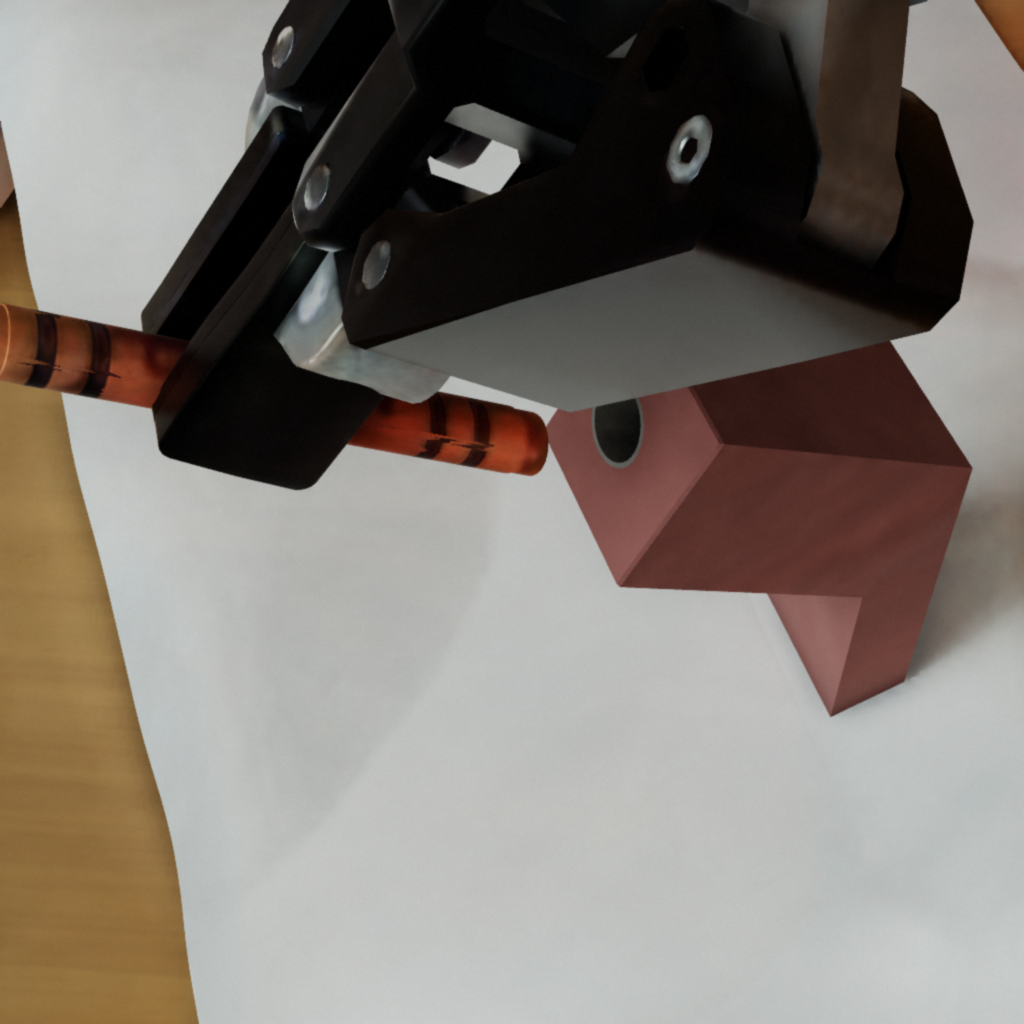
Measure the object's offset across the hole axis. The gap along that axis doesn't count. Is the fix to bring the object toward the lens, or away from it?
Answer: Away from the lens, 7.3 mm.
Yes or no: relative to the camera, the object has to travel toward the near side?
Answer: No
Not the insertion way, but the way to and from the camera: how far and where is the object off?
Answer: 7.3 mm too close to the camera
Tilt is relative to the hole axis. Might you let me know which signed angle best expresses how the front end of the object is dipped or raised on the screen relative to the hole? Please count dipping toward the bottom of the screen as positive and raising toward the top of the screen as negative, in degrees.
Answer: +5°
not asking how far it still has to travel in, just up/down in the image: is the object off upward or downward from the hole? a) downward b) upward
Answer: a
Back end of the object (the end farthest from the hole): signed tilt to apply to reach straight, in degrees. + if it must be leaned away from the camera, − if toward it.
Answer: -5°
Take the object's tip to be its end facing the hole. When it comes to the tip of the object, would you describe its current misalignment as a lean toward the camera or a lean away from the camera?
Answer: Toward
